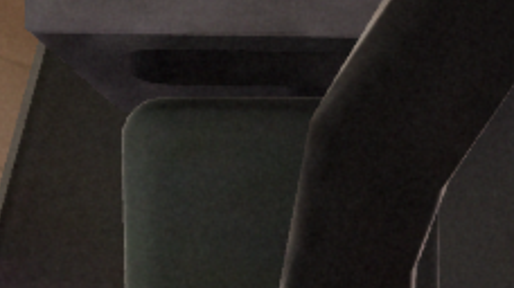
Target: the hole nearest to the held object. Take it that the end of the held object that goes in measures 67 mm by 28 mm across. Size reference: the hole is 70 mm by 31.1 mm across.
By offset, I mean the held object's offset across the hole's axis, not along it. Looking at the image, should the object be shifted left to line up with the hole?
No
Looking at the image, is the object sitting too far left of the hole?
Yes
